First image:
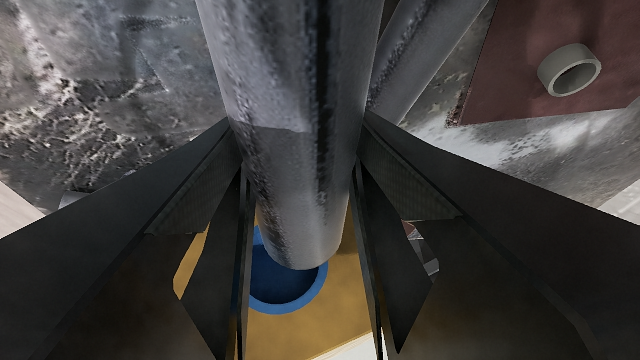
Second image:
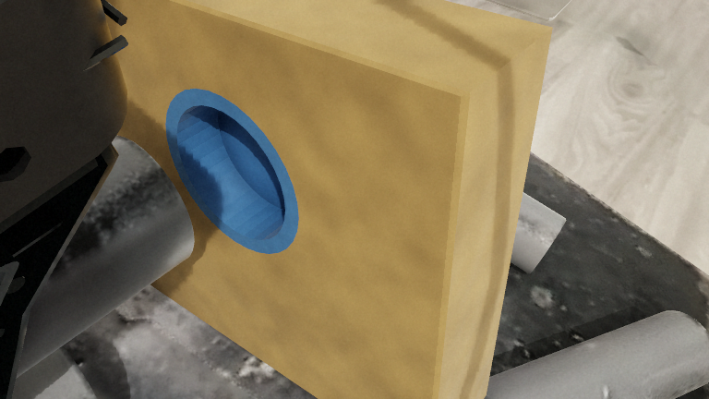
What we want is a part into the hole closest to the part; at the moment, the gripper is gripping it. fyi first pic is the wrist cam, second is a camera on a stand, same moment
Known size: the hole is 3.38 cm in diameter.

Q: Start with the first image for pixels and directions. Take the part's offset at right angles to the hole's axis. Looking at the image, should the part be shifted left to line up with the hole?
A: Yes
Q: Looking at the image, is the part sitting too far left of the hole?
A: No
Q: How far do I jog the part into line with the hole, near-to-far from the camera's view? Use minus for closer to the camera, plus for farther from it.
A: -5.8 mm
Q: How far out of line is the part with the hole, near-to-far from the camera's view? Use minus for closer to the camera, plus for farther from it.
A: +5.8 mm
